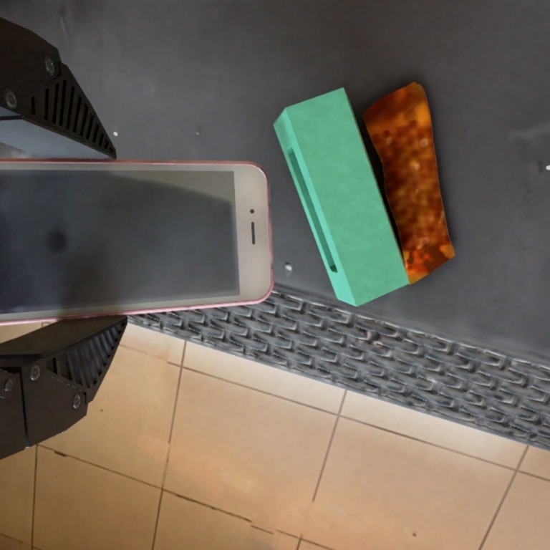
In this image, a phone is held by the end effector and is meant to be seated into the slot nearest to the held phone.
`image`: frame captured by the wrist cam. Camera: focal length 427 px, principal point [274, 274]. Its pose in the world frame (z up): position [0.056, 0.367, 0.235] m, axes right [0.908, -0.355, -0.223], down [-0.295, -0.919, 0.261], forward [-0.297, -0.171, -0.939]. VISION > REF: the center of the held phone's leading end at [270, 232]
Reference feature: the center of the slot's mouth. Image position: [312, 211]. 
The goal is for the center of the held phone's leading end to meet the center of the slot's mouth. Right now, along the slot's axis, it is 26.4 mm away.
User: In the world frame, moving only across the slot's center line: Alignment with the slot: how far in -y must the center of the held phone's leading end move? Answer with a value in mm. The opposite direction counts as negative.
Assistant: -2.0

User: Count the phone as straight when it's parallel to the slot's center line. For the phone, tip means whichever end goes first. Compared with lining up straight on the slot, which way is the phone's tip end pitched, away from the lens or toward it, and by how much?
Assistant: Away from the lens, 7°

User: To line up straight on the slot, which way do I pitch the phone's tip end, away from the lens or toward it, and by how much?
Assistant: Toward the lens, 7°

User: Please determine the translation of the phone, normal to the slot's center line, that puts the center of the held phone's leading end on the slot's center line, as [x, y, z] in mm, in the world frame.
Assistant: [-3.1, 2.0, -6.2]

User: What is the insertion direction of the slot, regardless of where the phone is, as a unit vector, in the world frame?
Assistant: [0.89, 0.00, -0.45]

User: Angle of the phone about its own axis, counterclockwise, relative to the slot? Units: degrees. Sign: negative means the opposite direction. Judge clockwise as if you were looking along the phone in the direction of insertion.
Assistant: 0

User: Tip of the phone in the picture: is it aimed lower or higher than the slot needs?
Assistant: lower

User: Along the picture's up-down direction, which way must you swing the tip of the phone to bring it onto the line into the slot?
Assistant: Upward

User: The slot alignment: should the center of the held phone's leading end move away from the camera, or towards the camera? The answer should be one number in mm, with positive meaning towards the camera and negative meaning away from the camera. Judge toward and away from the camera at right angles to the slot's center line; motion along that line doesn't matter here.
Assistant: -6.8

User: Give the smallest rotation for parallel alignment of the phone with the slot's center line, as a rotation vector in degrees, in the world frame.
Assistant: [9, -5, 17]
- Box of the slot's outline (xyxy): [285, 144, 338, 273]
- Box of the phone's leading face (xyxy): [264, 172, 275, 291]
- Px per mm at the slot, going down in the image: 1.9
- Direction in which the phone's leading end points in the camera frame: [0.96, -0.06, 0.29]
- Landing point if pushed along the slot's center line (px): [317, 214]
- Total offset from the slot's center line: 7.2 mm
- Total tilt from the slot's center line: 20°
